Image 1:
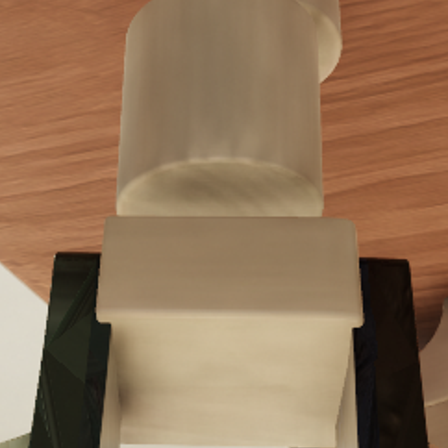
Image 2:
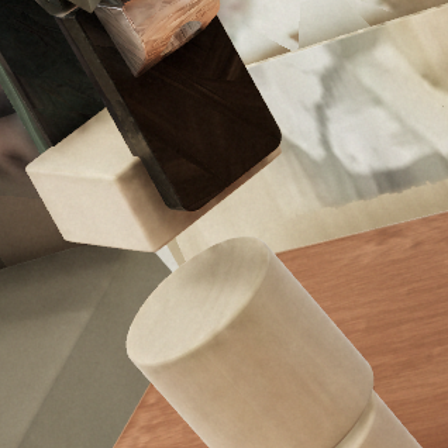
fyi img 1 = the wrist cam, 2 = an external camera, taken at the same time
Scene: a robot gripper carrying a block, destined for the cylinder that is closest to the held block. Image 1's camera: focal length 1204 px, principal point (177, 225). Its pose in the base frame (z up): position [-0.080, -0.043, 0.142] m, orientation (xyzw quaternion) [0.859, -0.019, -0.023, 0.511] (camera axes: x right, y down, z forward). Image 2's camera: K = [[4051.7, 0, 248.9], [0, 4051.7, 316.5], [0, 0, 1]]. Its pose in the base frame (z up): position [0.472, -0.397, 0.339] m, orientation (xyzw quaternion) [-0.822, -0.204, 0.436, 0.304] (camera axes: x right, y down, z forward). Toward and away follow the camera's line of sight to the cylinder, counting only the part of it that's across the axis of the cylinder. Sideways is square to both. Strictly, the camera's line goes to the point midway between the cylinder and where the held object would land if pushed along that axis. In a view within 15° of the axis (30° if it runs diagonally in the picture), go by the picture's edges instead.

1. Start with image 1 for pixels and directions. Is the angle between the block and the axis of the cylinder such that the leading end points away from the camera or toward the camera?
Away
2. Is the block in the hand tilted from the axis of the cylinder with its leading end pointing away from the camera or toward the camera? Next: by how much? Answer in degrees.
12° away
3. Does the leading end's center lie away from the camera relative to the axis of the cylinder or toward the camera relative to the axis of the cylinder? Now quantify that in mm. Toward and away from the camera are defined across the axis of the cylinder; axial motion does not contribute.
8.1 mm toward
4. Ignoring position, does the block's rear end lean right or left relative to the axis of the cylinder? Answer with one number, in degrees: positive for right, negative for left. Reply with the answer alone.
0
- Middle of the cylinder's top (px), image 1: (218, 214)
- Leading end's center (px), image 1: (231, 289)
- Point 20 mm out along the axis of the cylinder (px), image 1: (217, 348)
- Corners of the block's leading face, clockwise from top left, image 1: (104, 212), (359, 213), (341, 355), (121, 353)
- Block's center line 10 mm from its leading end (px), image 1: (230, 355)
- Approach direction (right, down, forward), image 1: [0.02, -0.88, 0.48]
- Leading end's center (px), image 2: (175, 196)
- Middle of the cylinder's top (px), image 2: (195, 298)
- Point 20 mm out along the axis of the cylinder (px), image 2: (120, 212)
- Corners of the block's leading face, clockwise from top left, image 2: (62, 242), (193, 141), (289, 150), (155, 255)
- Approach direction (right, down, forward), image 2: [0.59, 0.68, 0.44]
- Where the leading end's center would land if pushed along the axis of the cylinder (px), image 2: (231, 262)
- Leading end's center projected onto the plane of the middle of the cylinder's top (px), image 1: (231, 184)
